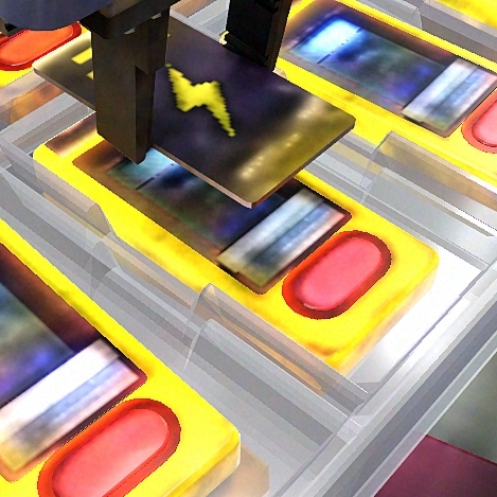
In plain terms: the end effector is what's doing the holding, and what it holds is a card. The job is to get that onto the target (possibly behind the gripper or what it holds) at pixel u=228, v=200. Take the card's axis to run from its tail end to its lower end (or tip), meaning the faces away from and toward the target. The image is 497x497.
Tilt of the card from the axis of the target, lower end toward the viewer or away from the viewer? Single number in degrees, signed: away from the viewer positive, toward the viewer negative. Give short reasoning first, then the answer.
Lower end at (191, 96)
10 mm back along its center line: (190, 69)
If it were straight, that would be at (190, 69)
The difference has a component of 0.1 px away from the viewer
At about 2.13 px/mm, that's 0.1 / 2.13 = 0.0 mm
Its tail end leans asin(0.0 / 10) = 0° that way
Answer: 0
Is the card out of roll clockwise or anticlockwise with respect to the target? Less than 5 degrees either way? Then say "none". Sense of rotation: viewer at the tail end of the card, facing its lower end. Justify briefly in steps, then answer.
Across its lower end, its midline runs from (89, 36) to (307, 165)
Matched to the target, that would run from (91, 35) to (305, 166)
So it's rolled about 1° anticlockwise
Answer: none
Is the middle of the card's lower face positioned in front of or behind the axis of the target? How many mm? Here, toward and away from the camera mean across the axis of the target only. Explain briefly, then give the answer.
Lower end at (191, 96), target at (228, 200)
Gap along the axis ≈ 34.3 mm
Pushed straight on, it lands at (194, 180)
Its miss has a component of 19.8 px away from the viewer
Scale that way ≈ 2.18 px/mm
Offset = 19.8 / 2.18 = 9.1 mm
Answer: 9.1 mm behind
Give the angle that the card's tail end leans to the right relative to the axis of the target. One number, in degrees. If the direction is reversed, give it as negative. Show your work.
Lower end at (191, 96)
10 mm back along its center line: (190, 69)
If it were straight, that would be at (190, 69)
The difference has a component of 0.3 px to the right
At about 3.48 px/mm, that's 0.3 / 3.48 = 0.1 mm
Its tail end leans asin(0.1 / 10) = 1° that way, so its lower end points to the left
Answer: 1
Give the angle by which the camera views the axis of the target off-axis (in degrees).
45
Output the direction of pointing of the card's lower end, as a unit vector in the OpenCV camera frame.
[-0.05, 0.65, 0.75]
